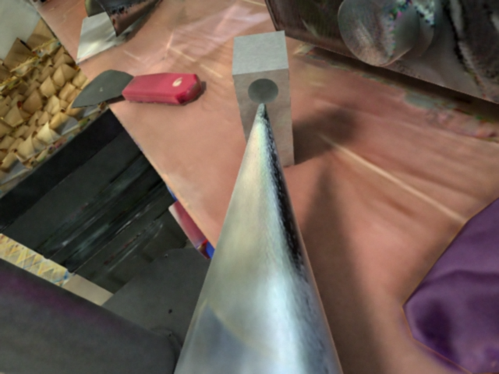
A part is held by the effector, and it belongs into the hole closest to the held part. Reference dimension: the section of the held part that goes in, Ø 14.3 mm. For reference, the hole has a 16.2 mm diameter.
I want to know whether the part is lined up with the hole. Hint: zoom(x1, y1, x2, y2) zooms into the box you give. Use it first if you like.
zoom(180, 40, 330, 190)
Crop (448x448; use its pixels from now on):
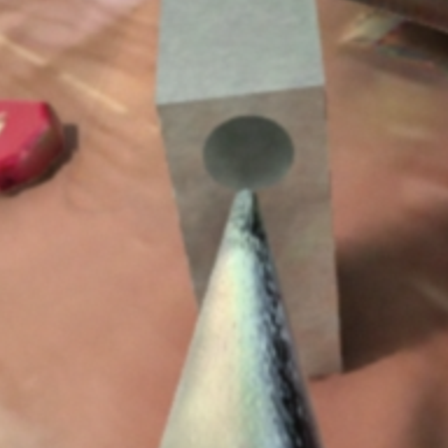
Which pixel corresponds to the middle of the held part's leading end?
(246, 189)
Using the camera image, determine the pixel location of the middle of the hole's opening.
(248, 155)
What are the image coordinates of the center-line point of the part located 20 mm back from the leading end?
(245, 280)
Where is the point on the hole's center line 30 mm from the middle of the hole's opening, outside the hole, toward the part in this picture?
(252, 269)
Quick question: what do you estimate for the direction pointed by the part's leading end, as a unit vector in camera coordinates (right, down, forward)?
[0.03, -0.89, 0.45]
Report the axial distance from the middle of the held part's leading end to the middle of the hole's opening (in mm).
2.9
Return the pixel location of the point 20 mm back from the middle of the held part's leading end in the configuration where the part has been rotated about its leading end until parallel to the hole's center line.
(249, 264)
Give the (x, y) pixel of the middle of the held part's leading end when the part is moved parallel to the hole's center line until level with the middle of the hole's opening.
(246, 178)
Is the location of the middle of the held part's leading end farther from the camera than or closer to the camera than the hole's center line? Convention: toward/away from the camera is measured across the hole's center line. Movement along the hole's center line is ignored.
Farther
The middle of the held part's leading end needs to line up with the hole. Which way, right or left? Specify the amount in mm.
0.5 mm right
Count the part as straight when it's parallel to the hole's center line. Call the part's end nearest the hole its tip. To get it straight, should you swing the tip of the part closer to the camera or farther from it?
farther
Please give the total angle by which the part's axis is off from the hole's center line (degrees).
12
